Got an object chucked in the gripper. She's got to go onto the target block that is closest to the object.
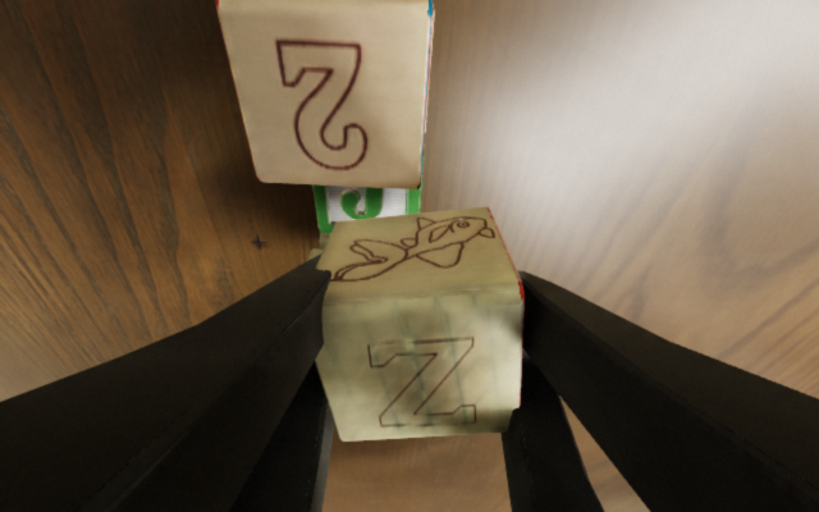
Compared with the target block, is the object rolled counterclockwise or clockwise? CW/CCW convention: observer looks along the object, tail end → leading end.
Counterclockwise

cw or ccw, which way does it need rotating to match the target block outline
cw

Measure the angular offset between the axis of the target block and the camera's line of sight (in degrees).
31

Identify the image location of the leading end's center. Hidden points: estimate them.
(419, 273)

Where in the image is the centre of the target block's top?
(366, 193)

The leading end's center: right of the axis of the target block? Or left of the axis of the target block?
Right

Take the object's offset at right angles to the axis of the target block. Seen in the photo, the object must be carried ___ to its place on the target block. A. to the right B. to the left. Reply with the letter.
B

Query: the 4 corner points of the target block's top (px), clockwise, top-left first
(304, 137), (425, 143), (418, 239), (317, 234)

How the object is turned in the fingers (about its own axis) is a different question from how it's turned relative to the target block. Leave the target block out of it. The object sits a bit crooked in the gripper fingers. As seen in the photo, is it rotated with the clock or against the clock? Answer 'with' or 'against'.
against

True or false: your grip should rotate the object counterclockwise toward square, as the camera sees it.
False

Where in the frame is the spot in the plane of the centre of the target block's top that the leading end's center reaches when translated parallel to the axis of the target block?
(419, 200)

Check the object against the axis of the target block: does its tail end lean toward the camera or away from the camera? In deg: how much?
10° toward

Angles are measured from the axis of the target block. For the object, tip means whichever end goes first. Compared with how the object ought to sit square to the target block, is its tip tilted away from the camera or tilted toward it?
Away from the camera

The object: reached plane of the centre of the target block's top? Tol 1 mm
No

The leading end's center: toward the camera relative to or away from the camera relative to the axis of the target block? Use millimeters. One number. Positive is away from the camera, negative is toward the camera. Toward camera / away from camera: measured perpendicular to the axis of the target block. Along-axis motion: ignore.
0

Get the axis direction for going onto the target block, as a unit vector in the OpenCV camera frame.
[0.02, -0.63, 0.77]

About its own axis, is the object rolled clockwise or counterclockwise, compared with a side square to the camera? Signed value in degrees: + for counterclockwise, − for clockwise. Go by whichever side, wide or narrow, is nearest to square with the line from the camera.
5

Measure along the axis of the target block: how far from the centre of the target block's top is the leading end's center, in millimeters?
31 mm

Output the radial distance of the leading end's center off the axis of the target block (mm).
15
